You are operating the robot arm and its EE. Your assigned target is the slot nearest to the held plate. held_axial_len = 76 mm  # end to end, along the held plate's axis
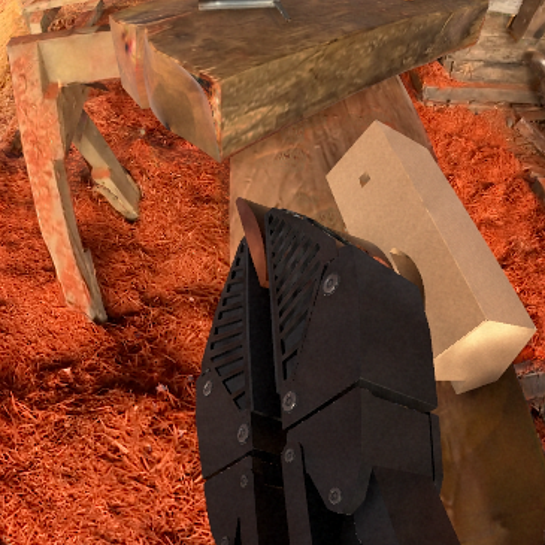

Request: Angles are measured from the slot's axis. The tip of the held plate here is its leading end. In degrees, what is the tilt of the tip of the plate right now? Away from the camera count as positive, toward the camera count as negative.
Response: +9°
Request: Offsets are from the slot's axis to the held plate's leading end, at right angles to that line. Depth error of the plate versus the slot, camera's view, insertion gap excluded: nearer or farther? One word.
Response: nearer
